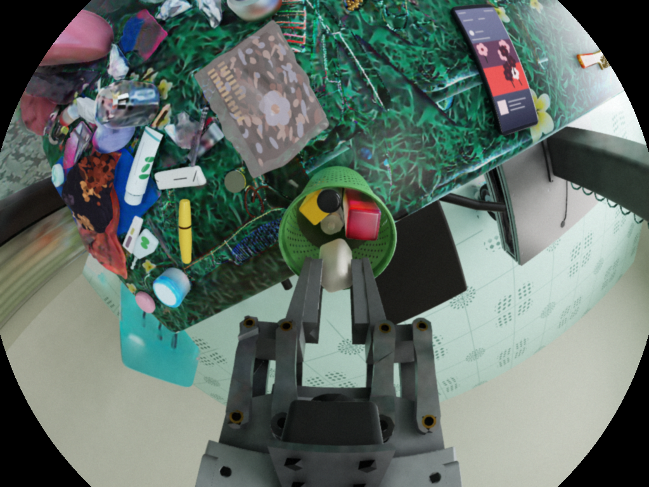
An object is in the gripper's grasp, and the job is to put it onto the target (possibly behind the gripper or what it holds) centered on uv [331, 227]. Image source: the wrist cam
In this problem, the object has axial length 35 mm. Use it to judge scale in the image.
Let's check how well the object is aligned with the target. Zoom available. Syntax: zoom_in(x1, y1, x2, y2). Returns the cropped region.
zoom_in(290, 210, 390, 310)
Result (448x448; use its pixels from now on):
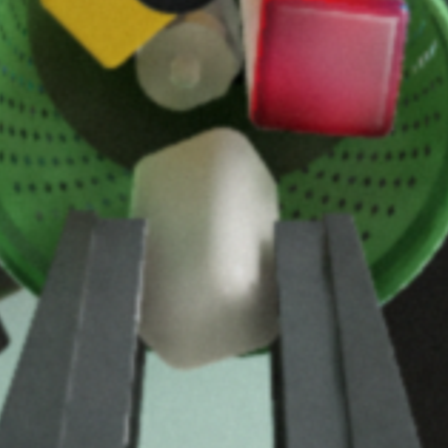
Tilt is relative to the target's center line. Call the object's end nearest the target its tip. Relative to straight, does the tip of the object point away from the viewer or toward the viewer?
toward
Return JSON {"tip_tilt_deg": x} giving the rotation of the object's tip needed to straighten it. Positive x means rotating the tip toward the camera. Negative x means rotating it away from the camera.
{"tip_tilt_deg": -13}
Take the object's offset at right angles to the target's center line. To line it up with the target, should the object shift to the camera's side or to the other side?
the camera's side
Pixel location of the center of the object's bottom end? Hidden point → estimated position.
[206, 182]
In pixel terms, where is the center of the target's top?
[184, 78]
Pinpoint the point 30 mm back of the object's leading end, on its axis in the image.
[204, 310]
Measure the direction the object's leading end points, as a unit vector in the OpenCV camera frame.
[0.04, -0.64, 0.77]
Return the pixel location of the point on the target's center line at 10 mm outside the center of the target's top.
[183, 98]
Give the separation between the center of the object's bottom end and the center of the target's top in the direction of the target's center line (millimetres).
37.0 mm
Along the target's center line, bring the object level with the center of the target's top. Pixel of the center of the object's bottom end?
[207, 95]
